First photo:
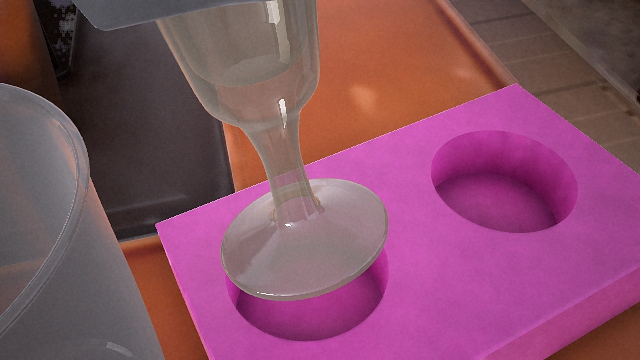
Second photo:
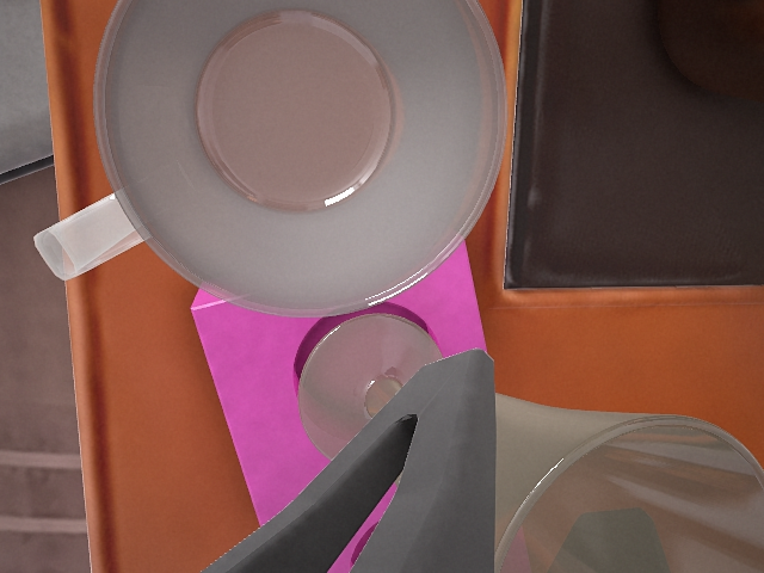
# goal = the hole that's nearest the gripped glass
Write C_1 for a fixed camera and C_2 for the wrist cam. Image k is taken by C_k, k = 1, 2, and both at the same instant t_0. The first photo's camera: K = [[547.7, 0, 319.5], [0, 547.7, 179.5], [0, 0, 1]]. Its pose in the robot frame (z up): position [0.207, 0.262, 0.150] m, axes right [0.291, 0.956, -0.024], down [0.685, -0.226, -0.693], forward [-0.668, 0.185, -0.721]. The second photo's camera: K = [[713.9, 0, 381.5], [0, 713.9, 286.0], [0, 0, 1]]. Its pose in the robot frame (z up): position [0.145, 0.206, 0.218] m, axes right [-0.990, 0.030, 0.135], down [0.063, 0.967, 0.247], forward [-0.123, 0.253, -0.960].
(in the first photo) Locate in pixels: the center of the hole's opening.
[307, 266]
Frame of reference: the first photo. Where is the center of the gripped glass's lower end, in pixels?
[304, 236]
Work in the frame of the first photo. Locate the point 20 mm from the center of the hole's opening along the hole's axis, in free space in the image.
[303, 217]
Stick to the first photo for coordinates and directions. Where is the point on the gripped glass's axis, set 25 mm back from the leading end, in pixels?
[277, 152]
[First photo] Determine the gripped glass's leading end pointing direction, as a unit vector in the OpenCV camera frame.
[0.22, 0.80, 0.56]
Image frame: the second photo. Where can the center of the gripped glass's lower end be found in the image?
[373, 391]
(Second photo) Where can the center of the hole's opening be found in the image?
[369, 373]
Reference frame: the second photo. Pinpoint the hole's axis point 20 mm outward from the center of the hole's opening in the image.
[378, 401]
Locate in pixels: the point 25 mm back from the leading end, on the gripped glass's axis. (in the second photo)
[411, 415]
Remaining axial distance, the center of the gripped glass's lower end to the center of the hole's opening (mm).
13.2 mm
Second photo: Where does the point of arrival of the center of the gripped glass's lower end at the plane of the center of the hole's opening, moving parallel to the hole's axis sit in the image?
[368, 373]
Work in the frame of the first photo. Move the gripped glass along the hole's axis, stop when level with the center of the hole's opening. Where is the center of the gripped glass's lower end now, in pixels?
[306, 267]
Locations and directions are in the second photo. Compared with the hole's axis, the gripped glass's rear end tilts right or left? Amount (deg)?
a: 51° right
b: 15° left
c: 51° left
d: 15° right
d
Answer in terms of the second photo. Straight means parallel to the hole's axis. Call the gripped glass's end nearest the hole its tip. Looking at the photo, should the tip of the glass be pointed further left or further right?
It should be pointed further right.
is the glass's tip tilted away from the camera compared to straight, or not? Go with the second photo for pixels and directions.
yes
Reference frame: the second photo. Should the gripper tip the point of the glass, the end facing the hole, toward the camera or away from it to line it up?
Toward the camera
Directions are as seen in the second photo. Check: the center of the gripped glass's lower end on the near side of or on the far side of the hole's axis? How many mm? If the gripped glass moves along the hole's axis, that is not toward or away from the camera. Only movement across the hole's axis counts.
0.2 mm to the near side
